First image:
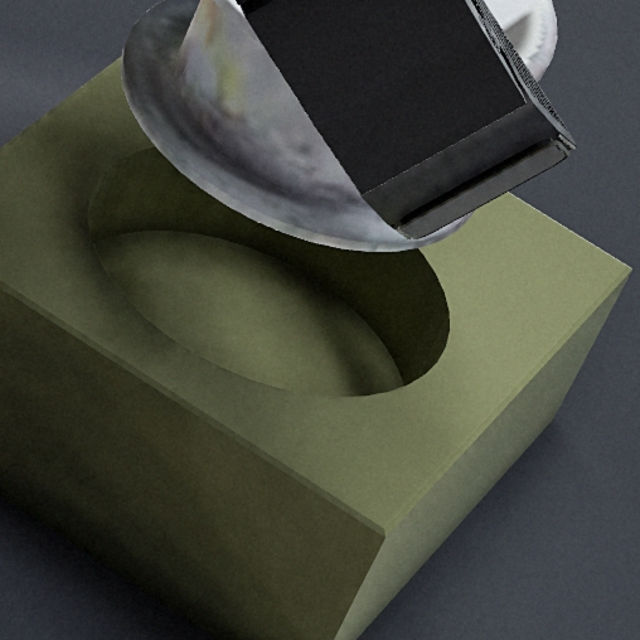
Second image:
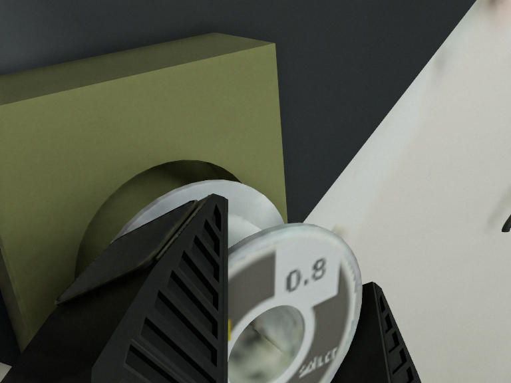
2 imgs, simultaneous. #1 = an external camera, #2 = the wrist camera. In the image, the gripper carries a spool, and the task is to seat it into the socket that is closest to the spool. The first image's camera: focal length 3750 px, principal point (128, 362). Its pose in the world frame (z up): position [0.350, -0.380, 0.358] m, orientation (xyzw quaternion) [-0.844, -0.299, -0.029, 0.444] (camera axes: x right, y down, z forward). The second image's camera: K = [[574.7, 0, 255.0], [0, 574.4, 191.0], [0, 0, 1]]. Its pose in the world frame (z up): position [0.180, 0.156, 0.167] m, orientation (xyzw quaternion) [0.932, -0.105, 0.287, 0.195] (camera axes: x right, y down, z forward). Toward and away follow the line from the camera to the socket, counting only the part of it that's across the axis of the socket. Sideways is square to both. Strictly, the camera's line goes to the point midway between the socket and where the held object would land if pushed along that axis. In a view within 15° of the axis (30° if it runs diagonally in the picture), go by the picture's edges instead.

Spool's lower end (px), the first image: (300, 125)
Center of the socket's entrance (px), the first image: (270, 265)
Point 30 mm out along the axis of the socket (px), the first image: (339, 112)
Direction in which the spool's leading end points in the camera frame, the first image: [-0.32, 0.69, 0.64]
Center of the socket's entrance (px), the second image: (175, 255)
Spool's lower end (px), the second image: (194, 285)
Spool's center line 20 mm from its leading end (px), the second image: (241, 325)
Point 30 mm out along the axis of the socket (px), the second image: (231, 302)
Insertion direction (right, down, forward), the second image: [-0.58, -0.30, 0.76]
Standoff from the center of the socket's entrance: 22.1 mm
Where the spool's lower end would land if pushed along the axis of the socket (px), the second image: (155, 252)
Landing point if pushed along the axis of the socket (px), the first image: (250, 236)

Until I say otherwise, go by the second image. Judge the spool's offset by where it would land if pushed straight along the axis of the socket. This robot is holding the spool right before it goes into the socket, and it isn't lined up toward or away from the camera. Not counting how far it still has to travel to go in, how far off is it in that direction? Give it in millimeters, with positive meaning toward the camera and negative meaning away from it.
+6.0 mm

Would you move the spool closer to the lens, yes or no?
No

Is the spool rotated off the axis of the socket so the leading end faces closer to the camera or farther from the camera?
Closer

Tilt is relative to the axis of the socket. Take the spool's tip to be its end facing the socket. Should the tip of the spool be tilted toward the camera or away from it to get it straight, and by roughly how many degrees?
Away from the camera, 3°
